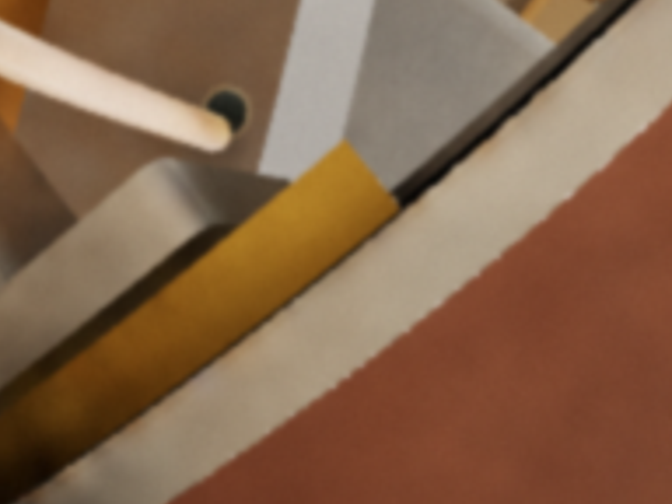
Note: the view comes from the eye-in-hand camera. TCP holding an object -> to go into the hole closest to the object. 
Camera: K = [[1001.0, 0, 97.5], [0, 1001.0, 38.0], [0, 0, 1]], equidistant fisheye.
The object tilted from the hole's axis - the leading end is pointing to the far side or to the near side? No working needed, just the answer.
Far side
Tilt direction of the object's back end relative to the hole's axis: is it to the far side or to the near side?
Near side
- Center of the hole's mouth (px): [225, 112]
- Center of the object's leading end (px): [214, 133]
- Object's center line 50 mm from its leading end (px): [103, 93]
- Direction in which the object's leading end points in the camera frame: [0.53, 0.24, 0.81]
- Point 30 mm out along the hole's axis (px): [155, 88]
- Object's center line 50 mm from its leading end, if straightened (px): [84, 92]
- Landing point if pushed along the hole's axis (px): [220, 135]
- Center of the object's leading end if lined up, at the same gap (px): [219, 110]
